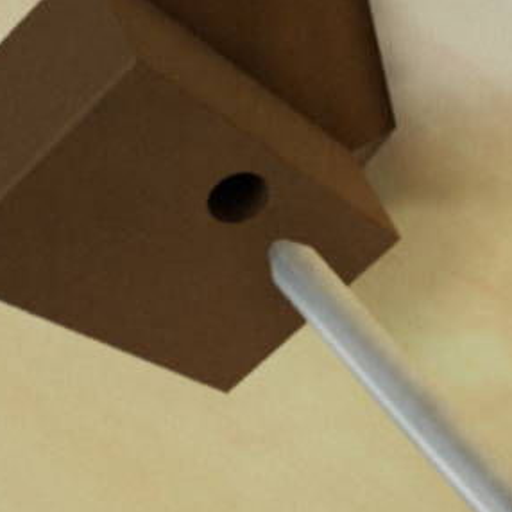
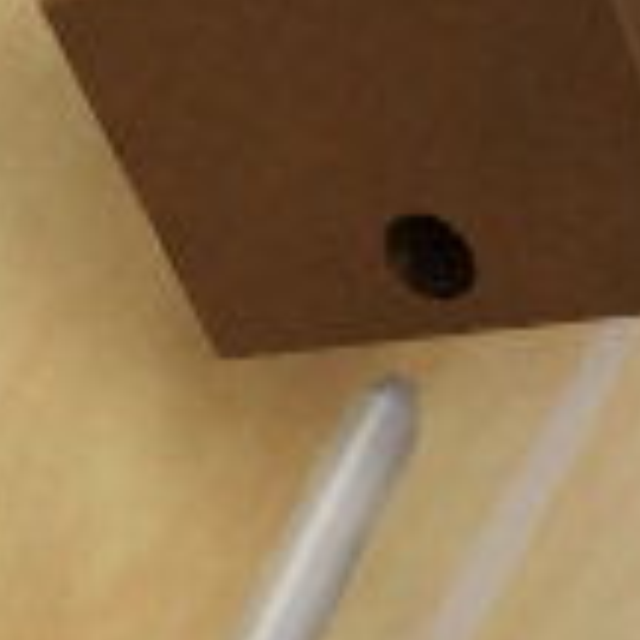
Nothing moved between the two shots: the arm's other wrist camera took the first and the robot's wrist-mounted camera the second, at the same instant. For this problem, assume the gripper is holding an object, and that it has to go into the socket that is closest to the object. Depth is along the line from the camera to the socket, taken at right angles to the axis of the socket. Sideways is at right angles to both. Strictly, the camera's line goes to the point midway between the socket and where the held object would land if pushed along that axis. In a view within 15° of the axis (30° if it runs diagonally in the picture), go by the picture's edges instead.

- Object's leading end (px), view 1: [279, 248]
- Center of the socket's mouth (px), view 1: [239, 198]
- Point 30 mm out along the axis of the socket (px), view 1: [322, 361]
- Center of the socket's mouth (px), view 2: [429, 257]
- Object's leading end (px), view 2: [401, 387]
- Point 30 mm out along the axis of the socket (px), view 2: [266, 474]
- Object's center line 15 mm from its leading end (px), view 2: [327, 527]
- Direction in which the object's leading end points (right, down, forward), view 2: [0.42, -0.72, 0.55]
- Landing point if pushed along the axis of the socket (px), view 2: [474, 285]
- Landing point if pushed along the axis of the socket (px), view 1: [240, 172]

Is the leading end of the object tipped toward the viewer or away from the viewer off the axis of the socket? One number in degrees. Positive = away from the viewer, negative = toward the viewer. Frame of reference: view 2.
-7

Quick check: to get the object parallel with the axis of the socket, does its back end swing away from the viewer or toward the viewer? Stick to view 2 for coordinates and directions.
Toward

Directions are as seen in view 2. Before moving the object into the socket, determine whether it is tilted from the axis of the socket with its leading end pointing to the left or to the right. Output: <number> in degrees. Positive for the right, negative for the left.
-7

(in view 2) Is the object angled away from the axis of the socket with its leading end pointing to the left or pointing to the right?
Left

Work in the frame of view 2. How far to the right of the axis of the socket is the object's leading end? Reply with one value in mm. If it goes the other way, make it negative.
+5

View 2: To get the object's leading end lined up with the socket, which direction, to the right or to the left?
Left

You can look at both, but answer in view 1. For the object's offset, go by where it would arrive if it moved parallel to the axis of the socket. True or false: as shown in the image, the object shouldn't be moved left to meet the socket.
False

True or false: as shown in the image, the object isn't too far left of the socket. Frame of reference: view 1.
True
